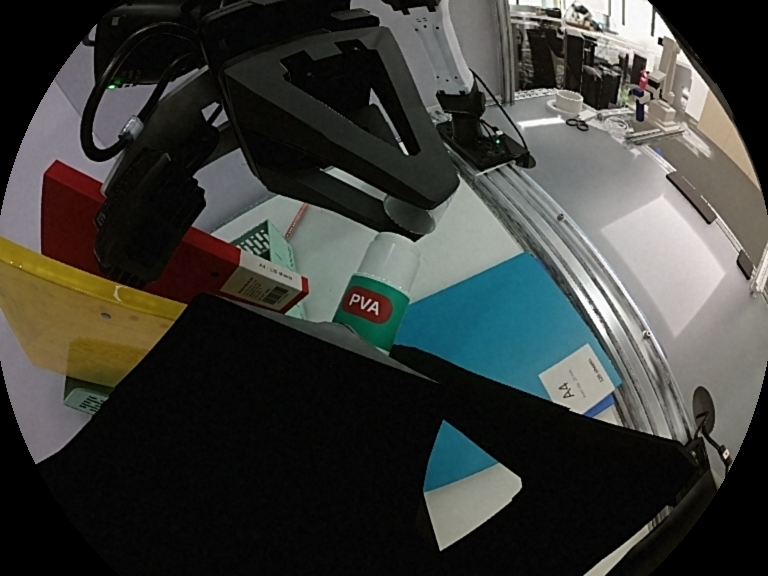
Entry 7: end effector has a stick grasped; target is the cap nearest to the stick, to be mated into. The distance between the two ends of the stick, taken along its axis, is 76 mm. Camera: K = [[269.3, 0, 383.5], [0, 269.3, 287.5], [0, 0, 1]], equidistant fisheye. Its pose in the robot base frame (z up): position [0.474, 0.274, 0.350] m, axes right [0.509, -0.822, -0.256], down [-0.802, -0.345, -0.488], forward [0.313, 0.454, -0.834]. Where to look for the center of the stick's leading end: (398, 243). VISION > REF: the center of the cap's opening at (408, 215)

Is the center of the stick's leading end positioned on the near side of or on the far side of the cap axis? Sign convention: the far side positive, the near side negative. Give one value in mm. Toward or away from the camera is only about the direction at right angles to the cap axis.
1.9
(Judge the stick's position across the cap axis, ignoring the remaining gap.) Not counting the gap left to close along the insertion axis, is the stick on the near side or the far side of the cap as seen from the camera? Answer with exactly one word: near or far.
far
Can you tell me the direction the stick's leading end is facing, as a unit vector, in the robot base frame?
[0.98, 0.11, 0.16]
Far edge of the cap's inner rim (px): (402, 226)
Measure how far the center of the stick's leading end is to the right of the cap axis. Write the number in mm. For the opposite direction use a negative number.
2.3
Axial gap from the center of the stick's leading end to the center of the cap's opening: 10.0 mm
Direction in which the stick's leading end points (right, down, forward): [0.37, -0.90, 0.22]
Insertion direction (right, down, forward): [0.50, -0.82, 0.28]
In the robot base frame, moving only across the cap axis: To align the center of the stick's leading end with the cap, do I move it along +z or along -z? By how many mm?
2.9 mm +z
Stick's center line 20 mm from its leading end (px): (375, 300)
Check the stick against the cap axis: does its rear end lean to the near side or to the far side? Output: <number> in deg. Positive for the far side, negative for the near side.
3
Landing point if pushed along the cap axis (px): (412, 221)
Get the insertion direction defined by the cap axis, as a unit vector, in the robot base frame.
[1.00, 0.00, 0.04]
